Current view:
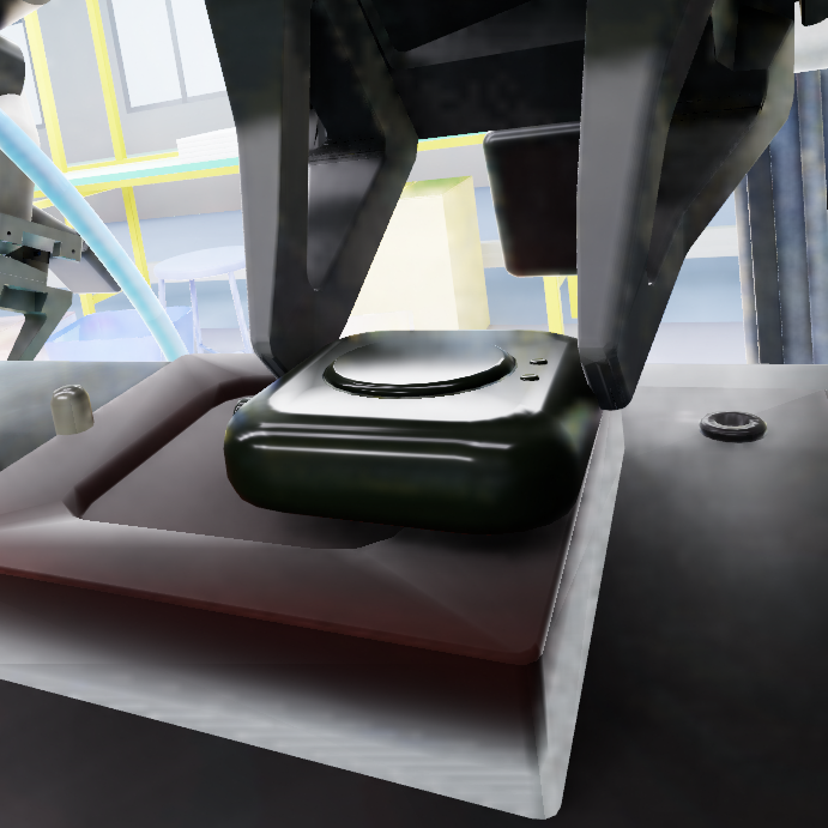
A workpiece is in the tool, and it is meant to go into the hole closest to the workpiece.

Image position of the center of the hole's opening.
[283, 440]
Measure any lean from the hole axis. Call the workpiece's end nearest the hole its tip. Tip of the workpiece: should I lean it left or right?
Right.
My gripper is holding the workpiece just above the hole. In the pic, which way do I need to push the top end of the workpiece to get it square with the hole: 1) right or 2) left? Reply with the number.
2
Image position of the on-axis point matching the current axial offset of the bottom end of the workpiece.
[281, 426]
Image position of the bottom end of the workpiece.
[425, 447]
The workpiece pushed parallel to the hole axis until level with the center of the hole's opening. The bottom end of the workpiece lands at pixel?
[427, 463]
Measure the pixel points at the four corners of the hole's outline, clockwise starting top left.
[35, 513], [224, 374], [494, 377], [390, 557]
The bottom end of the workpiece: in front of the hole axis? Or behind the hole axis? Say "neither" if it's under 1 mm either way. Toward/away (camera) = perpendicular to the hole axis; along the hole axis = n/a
In front
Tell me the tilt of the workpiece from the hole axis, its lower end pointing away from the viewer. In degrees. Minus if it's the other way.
-2.1
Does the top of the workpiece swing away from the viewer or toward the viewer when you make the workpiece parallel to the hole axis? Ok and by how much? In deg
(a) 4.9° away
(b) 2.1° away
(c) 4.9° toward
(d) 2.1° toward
d
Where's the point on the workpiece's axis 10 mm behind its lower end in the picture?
[417, 370]
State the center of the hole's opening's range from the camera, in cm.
12.4 cm
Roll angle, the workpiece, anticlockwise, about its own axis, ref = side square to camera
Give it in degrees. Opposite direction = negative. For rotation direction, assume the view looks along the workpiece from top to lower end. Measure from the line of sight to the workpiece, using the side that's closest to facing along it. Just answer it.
-18.0
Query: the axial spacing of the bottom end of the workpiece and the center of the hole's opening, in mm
2
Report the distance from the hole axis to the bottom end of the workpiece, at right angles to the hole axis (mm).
22
